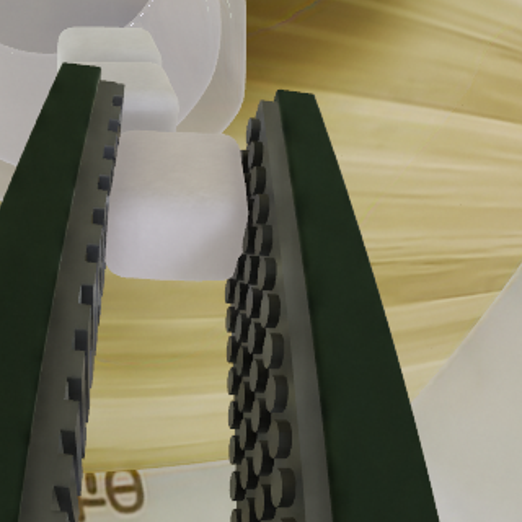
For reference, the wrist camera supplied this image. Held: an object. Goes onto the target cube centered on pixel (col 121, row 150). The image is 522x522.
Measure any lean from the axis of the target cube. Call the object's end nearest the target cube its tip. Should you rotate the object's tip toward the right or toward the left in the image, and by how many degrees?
Toward the left, 14.1°
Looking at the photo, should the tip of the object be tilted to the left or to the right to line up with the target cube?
To the left.
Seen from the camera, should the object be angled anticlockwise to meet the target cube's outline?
No
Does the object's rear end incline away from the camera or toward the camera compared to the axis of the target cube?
toward
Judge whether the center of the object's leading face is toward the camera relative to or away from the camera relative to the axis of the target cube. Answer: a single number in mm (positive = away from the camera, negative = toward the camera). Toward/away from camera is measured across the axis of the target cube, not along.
2
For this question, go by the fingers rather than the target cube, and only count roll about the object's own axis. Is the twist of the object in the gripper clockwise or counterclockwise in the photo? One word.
counterclockwise
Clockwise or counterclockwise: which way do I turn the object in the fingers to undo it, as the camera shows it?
clockwise
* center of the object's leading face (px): [175, 164]
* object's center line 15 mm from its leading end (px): [173, 243]
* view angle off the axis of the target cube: 36.0°
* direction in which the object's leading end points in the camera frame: [-0.02, -0.55, 0.84]
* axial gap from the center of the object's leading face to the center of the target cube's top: 5 mm
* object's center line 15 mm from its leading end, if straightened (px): [207, 241]
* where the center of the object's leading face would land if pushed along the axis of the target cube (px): [167, 144]
